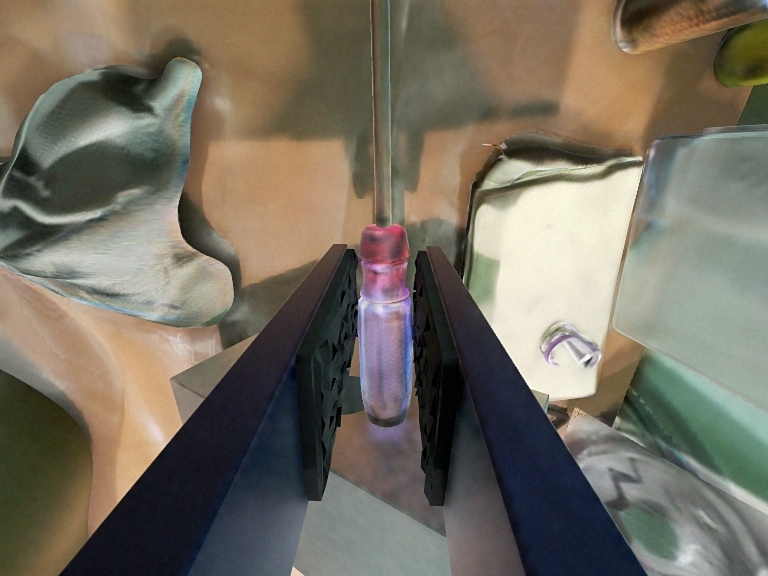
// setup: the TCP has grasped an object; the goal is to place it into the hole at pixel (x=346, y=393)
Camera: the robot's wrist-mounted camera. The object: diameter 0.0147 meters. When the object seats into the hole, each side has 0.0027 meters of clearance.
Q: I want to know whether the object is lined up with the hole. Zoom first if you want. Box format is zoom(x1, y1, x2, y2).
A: zoom(220, 200, 580, 560)
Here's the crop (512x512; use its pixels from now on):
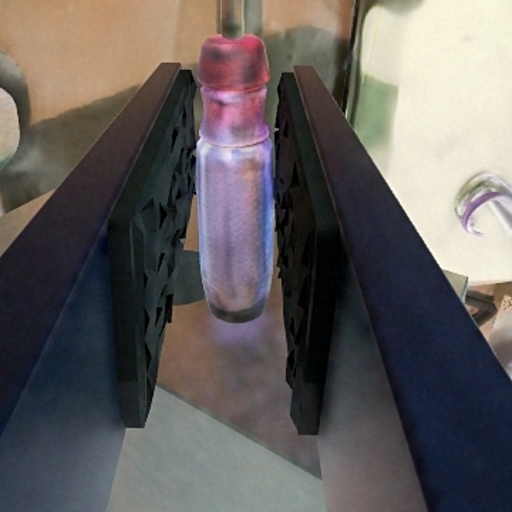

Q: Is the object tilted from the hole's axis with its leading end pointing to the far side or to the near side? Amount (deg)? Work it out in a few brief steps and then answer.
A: If it were straight, the object would be seen about 49° from end-on
It's seen about 49° from end-on
Its rear end leans 49 - 49 = 0°
Answer: 0°

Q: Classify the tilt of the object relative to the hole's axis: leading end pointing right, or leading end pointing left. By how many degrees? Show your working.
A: Leading end at (237, 306)
50 mm back along its center line: (233, 77)
If it were straight, that would be at (231, 77)
The difference has a component of 2.2 px right
At about 5.71 px/mm, that's 2.2 / 5.71 = 0.4 mm
Its rear end leans asin(0.4 / 50) = 0° that way
Answer: 0°

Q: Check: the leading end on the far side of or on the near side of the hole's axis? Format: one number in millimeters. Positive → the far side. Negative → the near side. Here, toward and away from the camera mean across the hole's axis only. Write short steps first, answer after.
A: Leading end at (237, 306), hole at (179, 275)
Gap along the axis ≈ 1.4 mm
Pushed straight in, it lands at (237, 311)
Its miss has a component of 40.4 px to the near side
Scale that way ≈ 3.0 px/mm
Offset = 40.4 / 3.0 = 13.5 mm
Answer: -13.5
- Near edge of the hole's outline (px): (179, 305)
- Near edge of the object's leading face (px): (240, 328)
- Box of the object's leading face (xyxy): [208, 287, 266, 328]
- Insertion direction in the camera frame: [0.02, 0.93, 0.36]
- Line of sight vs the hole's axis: 53°
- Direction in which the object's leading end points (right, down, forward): [0.02, 0.93, 0.36]
